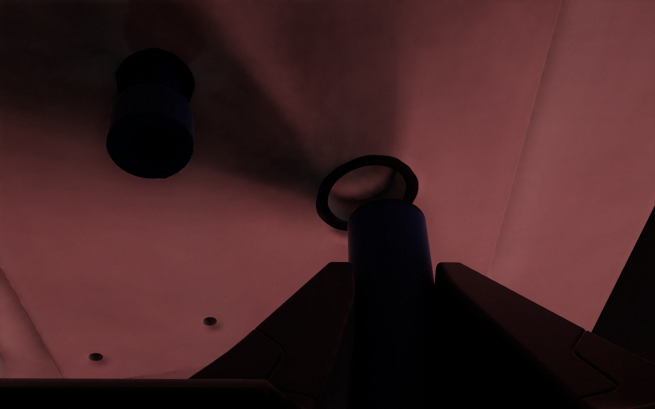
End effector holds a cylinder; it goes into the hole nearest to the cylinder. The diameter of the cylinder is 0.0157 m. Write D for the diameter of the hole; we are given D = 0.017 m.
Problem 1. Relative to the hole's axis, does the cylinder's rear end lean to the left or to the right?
Left
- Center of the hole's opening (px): (367, 196)
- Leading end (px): (386, 223)
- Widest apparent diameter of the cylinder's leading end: 78 px
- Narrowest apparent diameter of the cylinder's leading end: 51 px
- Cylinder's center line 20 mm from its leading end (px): (392, 306)
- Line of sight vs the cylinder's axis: 49°
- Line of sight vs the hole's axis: 45°
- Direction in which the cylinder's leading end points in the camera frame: [0.01, -0.73, 0.69]
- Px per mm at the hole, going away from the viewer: 3.4
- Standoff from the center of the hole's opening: 8.7 mm
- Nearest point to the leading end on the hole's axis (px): (376, 225)
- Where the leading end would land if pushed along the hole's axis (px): (376, 194)
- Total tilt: 11°
